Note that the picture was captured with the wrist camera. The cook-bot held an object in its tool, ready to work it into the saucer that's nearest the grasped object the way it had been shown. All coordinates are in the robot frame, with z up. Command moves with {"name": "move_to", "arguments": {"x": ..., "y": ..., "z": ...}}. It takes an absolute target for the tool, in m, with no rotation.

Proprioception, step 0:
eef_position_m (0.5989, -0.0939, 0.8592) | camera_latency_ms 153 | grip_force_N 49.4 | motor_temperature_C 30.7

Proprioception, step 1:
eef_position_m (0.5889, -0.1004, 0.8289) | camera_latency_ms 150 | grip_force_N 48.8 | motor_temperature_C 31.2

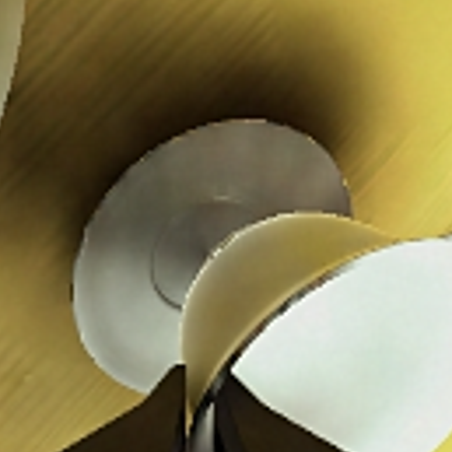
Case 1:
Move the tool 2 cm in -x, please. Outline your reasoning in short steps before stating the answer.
Now at (0.5889, -0.1004, 0.8289)
Move by (-0.0200, 0.0000, 0.0000)
x: 0.5889 - 0.0200 = 0.5689
y: -0.1004 + 0.0000 = -0.1004
z: 0.8289 + 0.0000 = 0.8289
=> {"name": "move_to", "arguments": {"x": 0.5689, "y": -0.1004, "z": 0.8289}}
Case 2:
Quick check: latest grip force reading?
48.8 N
